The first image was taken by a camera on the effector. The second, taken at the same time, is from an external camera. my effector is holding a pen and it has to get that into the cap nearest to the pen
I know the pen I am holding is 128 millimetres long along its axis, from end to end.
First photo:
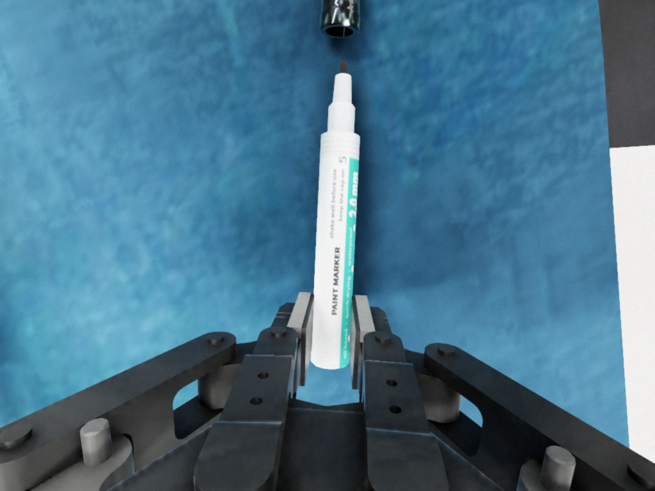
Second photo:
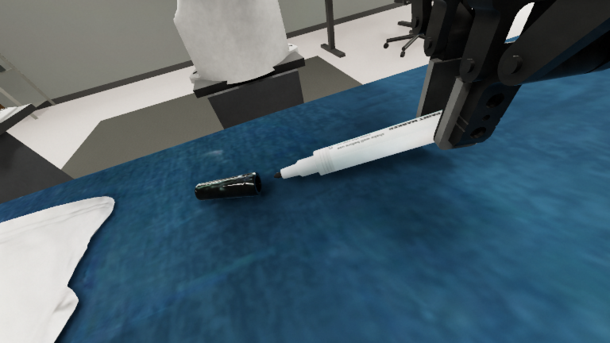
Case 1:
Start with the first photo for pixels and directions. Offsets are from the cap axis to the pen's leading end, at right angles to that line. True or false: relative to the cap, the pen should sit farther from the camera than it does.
True

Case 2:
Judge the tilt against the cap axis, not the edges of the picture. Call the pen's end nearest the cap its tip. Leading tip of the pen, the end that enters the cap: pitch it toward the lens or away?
Toward the lens

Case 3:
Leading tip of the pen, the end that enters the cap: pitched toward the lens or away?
Away

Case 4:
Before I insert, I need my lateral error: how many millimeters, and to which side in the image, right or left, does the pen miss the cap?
2.5 mm, right
